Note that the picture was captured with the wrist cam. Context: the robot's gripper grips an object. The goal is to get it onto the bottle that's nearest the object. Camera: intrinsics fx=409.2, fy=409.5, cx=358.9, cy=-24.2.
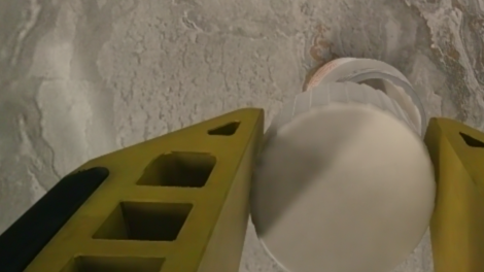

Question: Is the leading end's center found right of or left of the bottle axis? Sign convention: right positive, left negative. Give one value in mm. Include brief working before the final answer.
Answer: Leading end at (341, 163), bottle at (375, 127)
Gap along the axis ≈ 29.4 mm
Pushed straight on, it lands at (331, 139)
Its miss has a component of 44.3 px left
Scale that way ≈ 3.04 px/mm
Offset = 44.3 / 3.04 = 14.6 mm
=> -14.6

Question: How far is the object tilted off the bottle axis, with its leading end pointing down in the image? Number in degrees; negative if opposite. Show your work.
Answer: Leading end at (341, 163)
10 mm back along its center line: (343, 183)
If it were straight, that would be at (345, 174)
The difference has a component of 8.9 px down in the image
At about 4.69 px/mm, that's 8.9 / 4.69 = 1.9 mm
Its back end leans asin(1.9 / 10) = 11° that way, so its leading end points up in the image
=> -11

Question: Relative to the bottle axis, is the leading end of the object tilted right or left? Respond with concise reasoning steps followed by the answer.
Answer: Leading end at (341, 163)
10 mm back along its center line: (343, 183)
If it were straight, that would be at (345, 174)
The difference has a component of 2.4 px left
At about 4.35 px/mm, that's 2.4 / 4.35 = 0.6 mm
Its back end leans asin(0.6 / 10) = 3° that way, so its leading end points right
=> right

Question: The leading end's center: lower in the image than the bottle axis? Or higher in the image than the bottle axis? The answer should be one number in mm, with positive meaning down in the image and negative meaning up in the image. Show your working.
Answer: Leading end at (341, 163), bottle at (375, 127)
Gap along the axis ≈ 29.4 mm
Pushed straight on, it lands at (331, 139)
Its miss has a component of 10.9 px down in the image
Scale that way ≈ 3.23 px/mm
Offset = 10.9 / 3.23 = 3.4 mm
=> 3.4

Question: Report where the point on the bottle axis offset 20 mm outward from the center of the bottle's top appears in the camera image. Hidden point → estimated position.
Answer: (389, 139)

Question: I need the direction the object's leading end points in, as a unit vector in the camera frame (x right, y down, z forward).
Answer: [-0.09, -0.01, 1.00]
